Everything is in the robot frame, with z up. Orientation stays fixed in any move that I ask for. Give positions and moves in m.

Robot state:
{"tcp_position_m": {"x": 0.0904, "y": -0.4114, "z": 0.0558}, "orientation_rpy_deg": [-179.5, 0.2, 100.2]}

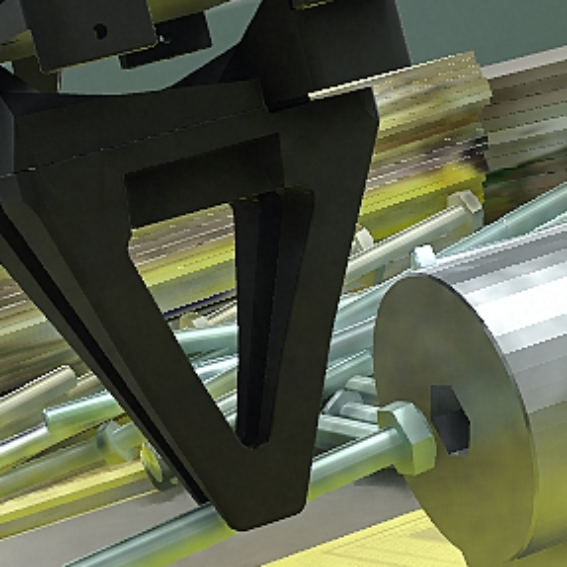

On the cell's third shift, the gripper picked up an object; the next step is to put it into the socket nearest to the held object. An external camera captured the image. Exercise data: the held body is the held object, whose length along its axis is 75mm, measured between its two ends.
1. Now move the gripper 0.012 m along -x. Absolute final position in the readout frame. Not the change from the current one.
{"x": 0.0784, "y": -0.4114, "z": 0.0558}
